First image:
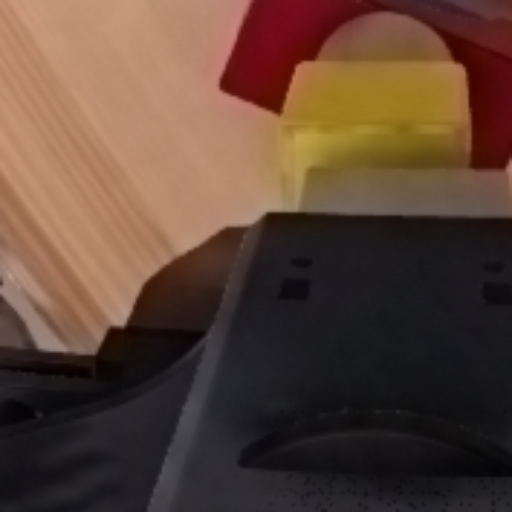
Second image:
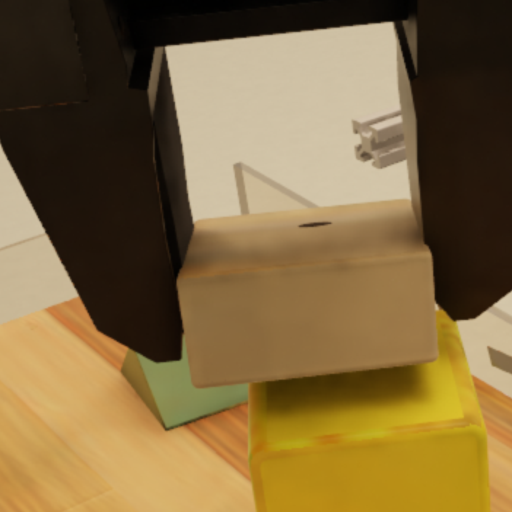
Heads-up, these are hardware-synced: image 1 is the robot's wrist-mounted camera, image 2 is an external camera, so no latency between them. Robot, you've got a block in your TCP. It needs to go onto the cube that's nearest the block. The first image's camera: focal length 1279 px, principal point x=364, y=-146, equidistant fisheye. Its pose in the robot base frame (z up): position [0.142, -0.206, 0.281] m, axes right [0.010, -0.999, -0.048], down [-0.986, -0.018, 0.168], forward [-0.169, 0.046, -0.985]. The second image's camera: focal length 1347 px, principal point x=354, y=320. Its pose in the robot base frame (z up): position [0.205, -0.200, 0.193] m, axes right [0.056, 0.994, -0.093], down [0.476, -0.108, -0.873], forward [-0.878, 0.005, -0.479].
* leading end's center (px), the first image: x=406, y=246
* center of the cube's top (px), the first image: x=373, y=216
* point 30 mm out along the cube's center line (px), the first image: x=363, y=315
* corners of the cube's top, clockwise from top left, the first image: x=280, y=124, x=468, y=129, x=461, y=302, x=282, y=297
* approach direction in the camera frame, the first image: [0.05, -0.17, 0.98]
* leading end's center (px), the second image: x=314, y=339
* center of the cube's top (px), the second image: x=357, y=370
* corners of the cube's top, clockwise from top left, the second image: x=251, y=326, x=452, y=305, x=482, y=420, x=248, y=445
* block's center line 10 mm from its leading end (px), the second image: x=305, y=264
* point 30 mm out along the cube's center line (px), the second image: x=334, y=151
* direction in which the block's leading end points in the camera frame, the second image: [0.11, 0.95, 0.30]
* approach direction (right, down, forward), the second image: [0.09, 0.87, 0.48]
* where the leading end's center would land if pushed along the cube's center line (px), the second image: x=317, y=361
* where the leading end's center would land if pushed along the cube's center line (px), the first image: x=406, y=236
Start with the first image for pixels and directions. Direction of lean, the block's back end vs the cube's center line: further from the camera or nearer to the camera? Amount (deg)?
11° further
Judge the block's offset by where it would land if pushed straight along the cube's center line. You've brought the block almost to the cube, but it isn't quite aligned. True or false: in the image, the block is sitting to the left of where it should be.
False
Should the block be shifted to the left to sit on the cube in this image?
Yes
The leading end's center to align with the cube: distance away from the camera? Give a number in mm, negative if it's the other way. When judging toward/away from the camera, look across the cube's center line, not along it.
-3.1
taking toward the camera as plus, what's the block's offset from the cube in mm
-3.1 mm
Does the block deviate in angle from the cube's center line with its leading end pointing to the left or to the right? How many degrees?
1° left
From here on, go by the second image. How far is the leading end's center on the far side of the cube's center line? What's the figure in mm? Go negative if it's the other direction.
3.4
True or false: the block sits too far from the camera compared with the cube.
True
